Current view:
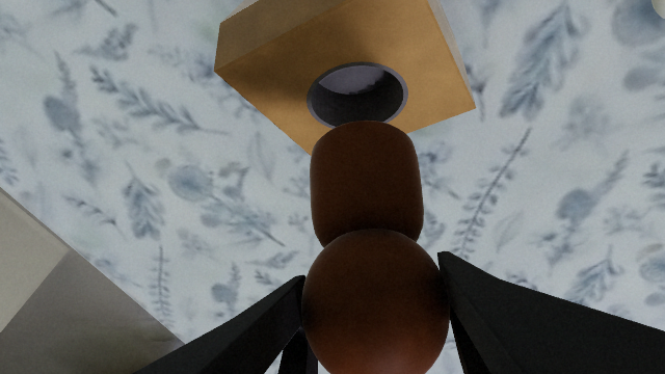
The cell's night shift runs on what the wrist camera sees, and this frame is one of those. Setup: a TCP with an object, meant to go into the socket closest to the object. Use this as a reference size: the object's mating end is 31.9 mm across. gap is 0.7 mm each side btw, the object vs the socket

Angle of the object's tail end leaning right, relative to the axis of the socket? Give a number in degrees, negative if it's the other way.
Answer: -1
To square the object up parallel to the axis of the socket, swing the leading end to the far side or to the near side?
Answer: near side
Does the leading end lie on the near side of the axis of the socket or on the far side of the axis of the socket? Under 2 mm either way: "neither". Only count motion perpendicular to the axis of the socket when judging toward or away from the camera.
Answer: near side
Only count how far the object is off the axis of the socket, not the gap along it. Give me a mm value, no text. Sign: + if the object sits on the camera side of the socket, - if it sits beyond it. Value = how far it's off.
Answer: 10.8
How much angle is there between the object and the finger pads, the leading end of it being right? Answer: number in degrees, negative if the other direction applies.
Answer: 3
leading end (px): [362, 150]
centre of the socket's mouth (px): [357, 100]
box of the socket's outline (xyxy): [311, 65, 403, 129]
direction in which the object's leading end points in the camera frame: [-0.03, -0.84, 0.54]
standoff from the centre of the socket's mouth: 30.0 mm
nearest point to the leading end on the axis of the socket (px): [363, 169]
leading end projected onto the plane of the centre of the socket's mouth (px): [355, 78]
